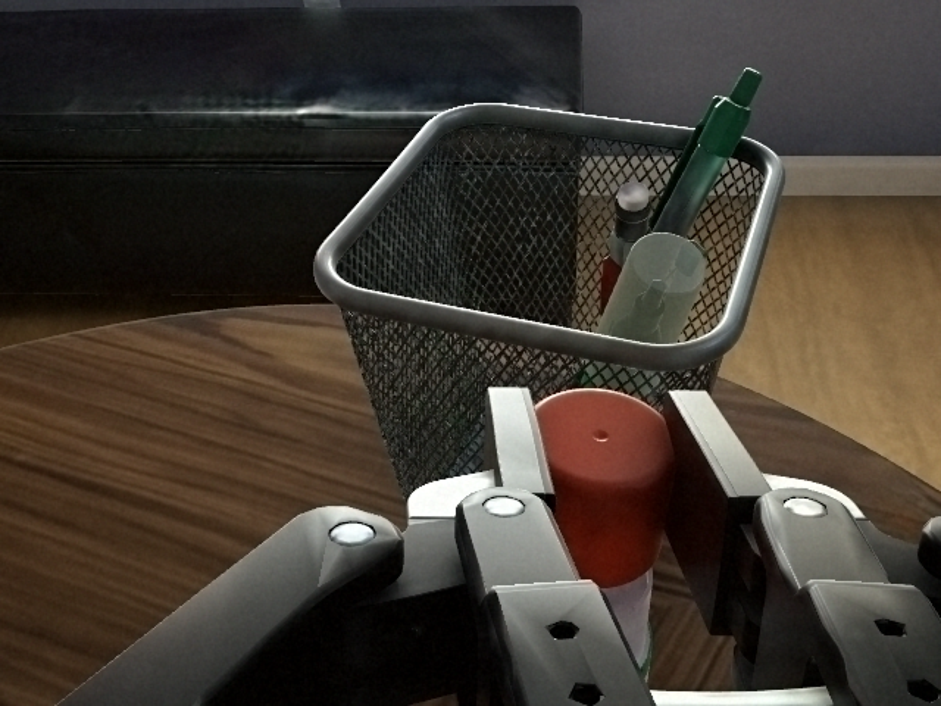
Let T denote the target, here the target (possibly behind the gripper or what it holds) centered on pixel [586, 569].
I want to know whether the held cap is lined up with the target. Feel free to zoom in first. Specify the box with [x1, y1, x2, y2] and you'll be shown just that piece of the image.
[390, 396, 700, 706]
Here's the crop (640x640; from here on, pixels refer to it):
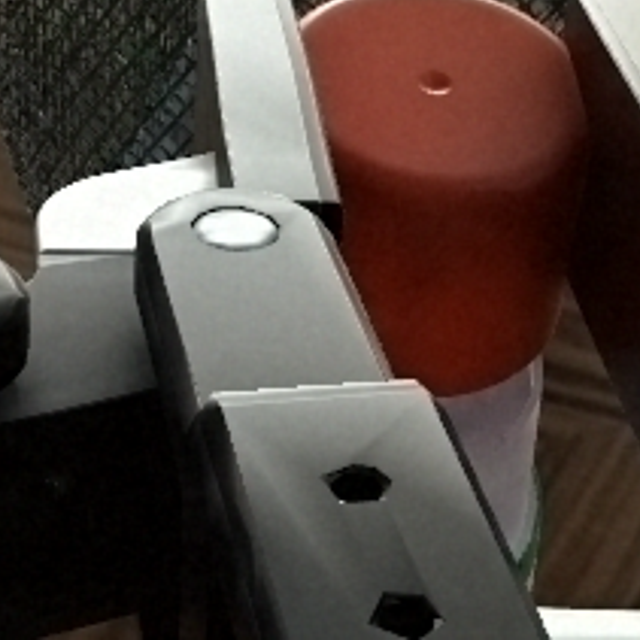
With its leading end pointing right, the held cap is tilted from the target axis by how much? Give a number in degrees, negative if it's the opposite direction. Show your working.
Leading end at (402, 277)
20 mm back along its center line: (433, 96)
If it were straight, that would be at (412, 107)
The difference has a component of 20.0 px right
At about 13.09 px/mm, that's 20.0 / 13.09 = 1.5 mm
Its upper end leans asin(1.5 / 20) = 4° that way, so its leading end points left
Answer: -4
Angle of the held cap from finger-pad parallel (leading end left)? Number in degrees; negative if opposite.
1
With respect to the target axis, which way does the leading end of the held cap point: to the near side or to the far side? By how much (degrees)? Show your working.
If it were straight, the held cap would be seen about 40° from end-on
It's seen about 44° from end-on
Its upper end leans 44 - 40 = 4° to the far side, so its leading end points to the near side
Answer: 4° to the near side
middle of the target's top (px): (406, 359)
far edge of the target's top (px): (413, 255)
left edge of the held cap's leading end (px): (245, 255)
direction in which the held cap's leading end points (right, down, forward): [-0.05, 0.80, 0.60]
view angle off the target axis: 38°
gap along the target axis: 10.8 mm
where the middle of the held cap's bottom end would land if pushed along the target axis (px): (396, 359)
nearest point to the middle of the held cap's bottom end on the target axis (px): (412, 277)
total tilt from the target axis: 6°
